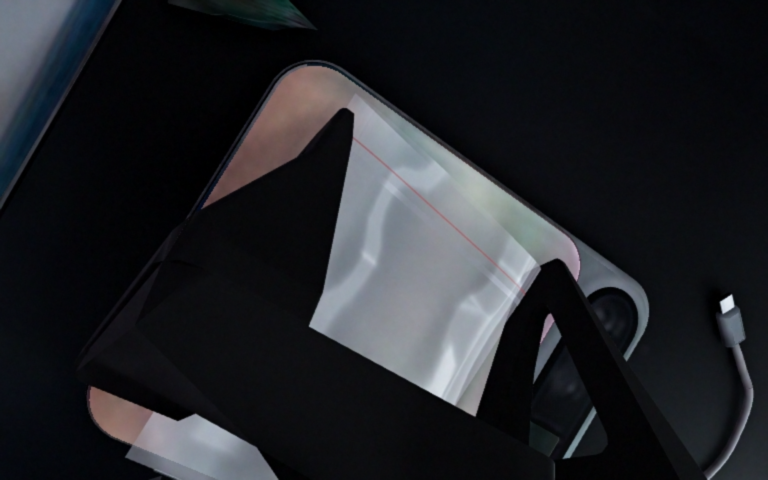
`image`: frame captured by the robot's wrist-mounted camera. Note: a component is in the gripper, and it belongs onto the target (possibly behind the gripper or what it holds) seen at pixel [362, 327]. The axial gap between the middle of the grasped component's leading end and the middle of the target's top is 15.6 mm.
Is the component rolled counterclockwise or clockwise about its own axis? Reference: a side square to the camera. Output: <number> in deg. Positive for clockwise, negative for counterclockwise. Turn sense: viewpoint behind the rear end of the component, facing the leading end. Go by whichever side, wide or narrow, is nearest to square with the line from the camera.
-25

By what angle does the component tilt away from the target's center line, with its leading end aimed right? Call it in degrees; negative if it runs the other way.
-2

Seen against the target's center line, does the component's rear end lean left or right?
right

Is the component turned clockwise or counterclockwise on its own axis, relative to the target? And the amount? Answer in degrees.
clockwise, 1 deg

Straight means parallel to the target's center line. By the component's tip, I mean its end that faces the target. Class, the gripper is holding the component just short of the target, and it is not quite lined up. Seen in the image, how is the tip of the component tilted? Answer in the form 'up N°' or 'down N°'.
up 4°

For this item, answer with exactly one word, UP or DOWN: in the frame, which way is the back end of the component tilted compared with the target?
DOWN

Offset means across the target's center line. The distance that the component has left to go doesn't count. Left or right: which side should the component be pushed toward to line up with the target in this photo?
right

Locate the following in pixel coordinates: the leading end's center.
[356, 345]

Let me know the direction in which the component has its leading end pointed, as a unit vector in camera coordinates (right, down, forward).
[-0.30, -0.20, 0.93]

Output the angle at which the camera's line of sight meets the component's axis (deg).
27 deg

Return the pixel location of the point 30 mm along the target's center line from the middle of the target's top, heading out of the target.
[388, 359]

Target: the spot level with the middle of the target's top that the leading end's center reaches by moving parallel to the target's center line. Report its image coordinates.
[346, 329]
